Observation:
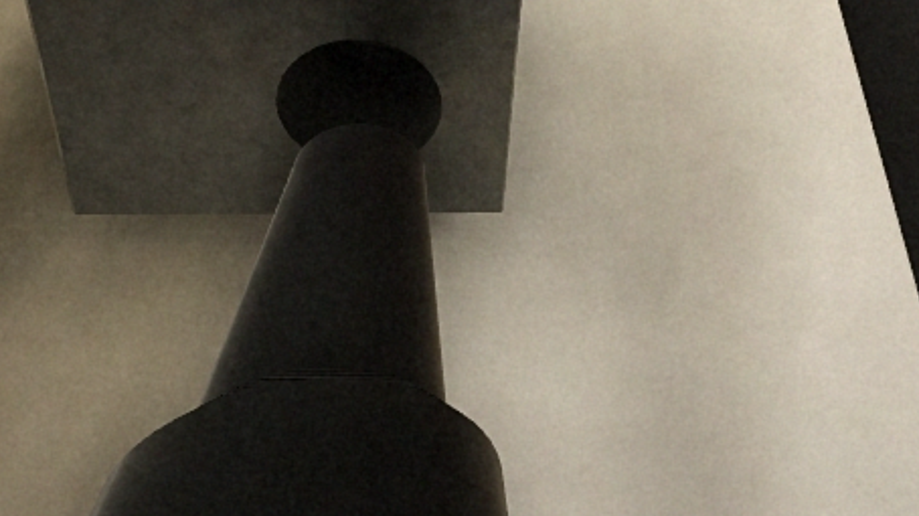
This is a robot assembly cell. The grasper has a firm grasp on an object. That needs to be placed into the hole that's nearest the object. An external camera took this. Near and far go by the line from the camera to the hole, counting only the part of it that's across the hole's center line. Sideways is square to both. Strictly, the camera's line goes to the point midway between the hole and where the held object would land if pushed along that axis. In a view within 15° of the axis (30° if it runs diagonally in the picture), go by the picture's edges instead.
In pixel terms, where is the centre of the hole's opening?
(361, 106)

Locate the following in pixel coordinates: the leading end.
(360, 172)

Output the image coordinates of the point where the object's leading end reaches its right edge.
(425, 179)

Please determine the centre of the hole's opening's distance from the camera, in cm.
8.4 cm

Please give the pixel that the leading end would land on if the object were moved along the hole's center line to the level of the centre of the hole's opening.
(369, 121)

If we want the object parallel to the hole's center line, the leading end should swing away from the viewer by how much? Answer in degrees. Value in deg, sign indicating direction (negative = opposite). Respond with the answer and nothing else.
0

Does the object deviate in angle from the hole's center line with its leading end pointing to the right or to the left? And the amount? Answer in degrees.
1° left

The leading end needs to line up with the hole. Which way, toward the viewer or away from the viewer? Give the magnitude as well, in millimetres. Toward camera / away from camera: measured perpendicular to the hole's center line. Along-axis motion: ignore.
1.5 mm toward

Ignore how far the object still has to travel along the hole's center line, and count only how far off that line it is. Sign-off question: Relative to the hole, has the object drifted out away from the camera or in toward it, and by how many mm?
Out away from the camera, 1.5 mm

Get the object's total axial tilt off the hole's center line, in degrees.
1
